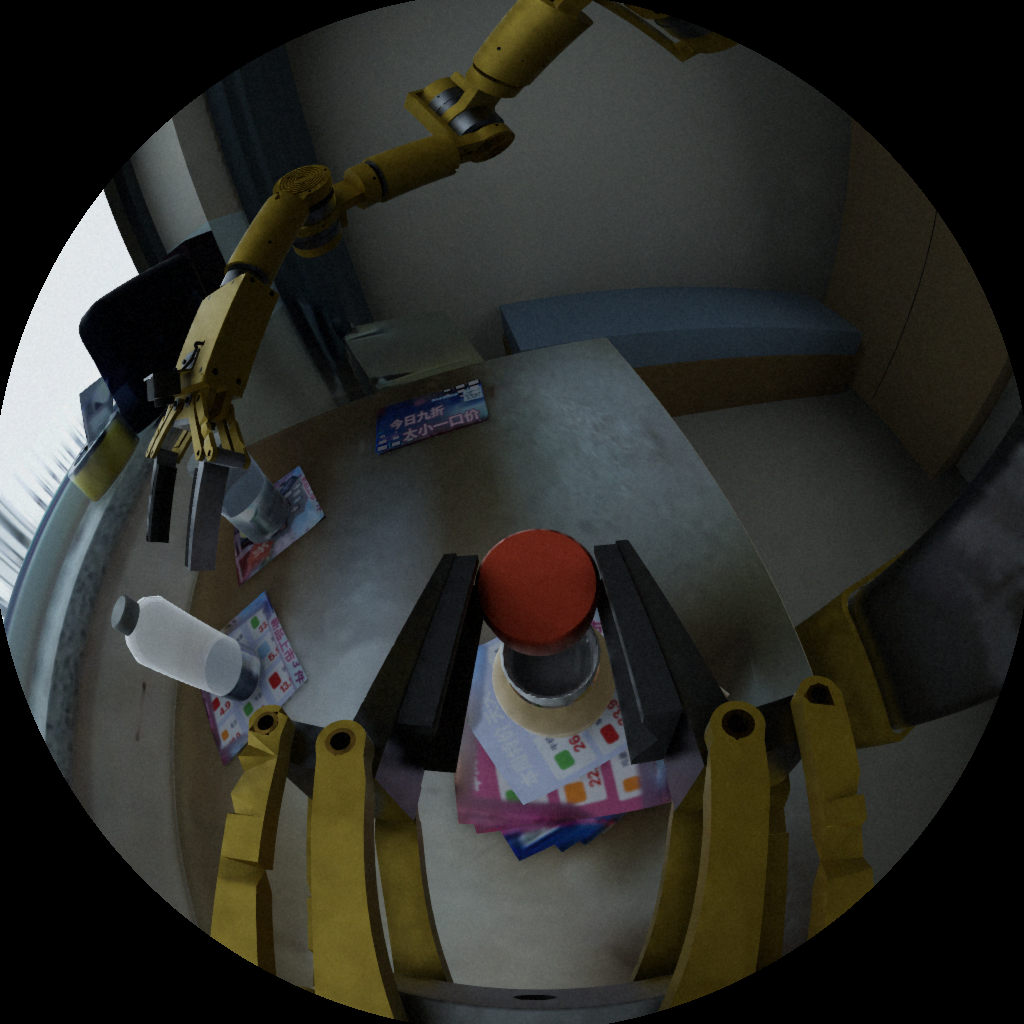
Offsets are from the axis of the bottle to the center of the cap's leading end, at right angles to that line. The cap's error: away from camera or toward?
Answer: Away from the camera.

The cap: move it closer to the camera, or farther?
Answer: Closer

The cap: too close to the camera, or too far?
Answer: Too far

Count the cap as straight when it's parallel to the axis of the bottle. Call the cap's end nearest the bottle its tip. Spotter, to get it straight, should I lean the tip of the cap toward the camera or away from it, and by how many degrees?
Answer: Toward the camera, 4°
